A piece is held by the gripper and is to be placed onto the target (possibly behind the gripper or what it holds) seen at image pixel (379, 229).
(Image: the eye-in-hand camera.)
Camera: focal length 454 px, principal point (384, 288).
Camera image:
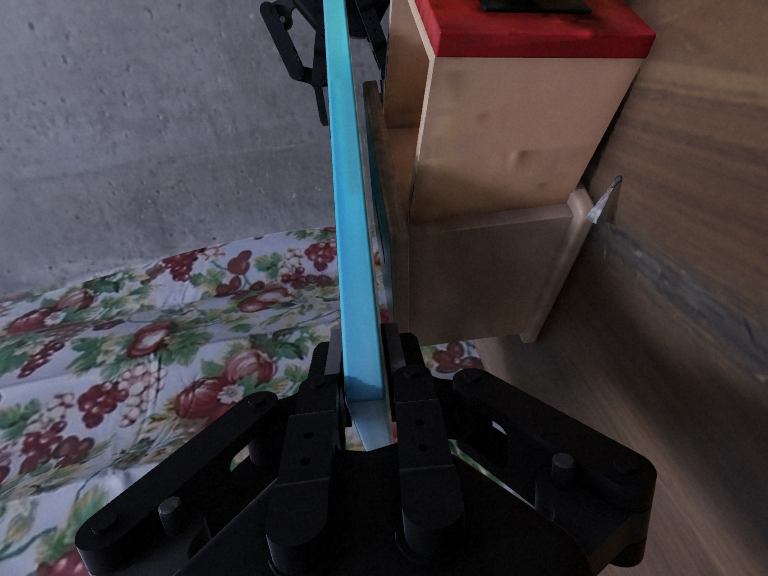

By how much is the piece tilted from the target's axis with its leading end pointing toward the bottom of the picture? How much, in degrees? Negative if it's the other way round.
1
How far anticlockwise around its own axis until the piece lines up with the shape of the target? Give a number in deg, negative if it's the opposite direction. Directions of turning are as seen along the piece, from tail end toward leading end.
4
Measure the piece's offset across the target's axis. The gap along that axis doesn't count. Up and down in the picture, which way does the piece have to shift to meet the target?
Up
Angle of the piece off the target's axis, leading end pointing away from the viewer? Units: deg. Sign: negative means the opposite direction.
-2
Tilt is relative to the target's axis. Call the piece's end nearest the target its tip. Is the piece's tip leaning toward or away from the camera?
It's leaning toward the camera.
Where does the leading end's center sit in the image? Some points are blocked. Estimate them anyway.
(371, 243)
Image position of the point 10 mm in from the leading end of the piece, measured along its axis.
(357, 244)
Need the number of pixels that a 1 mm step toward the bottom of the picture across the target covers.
1.4
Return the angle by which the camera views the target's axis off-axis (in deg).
88
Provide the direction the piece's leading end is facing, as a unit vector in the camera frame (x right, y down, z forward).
[0.99, -0.11, 0.01]
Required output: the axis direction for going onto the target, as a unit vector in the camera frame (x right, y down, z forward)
[0.99, -0.13, 0.03]
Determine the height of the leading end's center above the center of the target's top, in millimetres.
7.7
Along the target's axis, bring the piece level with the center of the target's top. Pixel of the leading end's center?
(383, 241)
